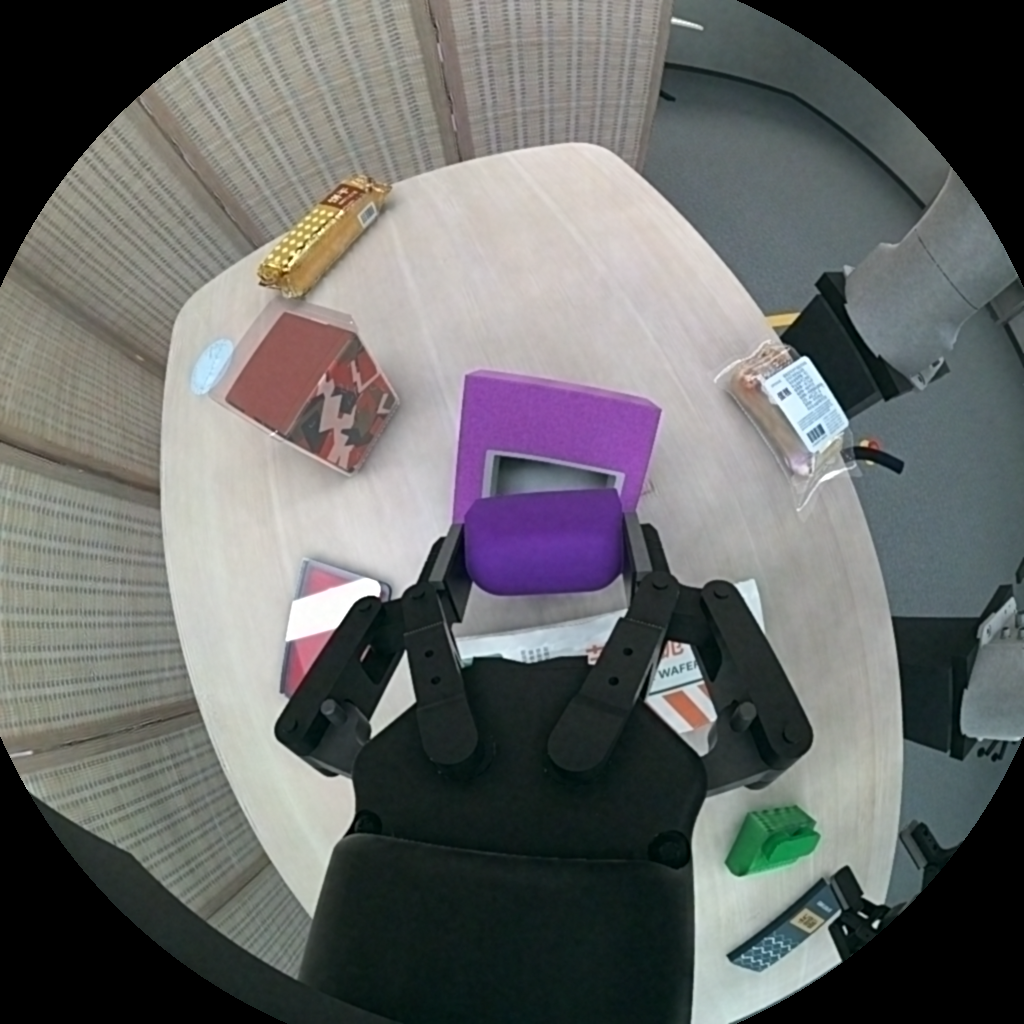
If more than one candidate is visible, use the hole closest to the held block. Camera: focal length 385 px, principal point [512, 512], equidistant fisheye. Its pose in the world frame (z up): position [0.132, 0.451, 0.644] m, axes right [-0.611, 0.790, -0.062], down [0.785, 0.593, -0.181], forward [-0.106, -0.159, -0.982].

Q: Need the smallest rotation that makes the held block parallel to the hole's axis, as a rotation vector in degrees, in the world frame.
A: [-2, 2, 0]
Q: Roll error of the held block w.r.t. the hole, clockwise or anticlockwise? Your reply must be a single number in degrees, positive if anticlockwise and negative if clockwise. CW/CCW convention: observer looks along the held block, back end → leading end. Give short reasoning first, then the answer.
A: Across its leading end, its midline runs from [480, 527] to [618, 519]
Matched to the hole, that would run from [479, 511] to [616, 536]
So it's rolled about 15° anticlockwise
=> 15
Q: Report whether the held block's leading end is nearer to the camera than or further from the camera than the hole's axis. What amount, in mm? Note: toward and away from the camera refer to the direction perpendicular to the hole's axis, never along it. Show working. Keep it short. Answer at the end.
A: Leading end at [548, 523], hole at [550, 493]
Gap along the axis ≈ 36.8 mm
Pushed straight in, it lands at [551, 492]
Its miss has a component of 0.9 px nearer to the camera
Scale that way ≈ 1.74 px/mm
Offset = 0.9 / 1.74 = 0.5 mm
=> Nearer, 0.5 mm
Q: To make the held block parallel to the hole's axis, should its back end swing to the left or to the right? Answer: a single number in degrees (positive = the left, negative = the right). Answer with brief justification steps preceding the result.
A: Leading end at [548, 523]
30 mm back along its center line: [543, 556]
If it were straight, that would be at [544, 559]
The difference has a component of 0.7 px to the left
At about 2.66 px/mm, that's 0.7 / 2.66 = 0.3 mm
Its back end leans asin(0.3 / 30) = 1° that way, so its leading end points to the right
=> -1
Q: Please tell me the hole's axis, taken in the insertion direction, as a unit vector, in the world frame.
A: [-0.51, -0.29, -0.81]
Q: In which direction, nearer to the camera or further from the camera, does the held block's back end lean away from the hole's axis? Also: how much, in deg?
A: Nearer, 2 degrees
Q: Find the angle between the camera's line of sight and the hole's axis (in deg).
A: 22 degrees
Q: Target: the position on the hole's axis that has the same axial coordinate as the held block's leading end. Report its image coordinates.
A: [547, 524]
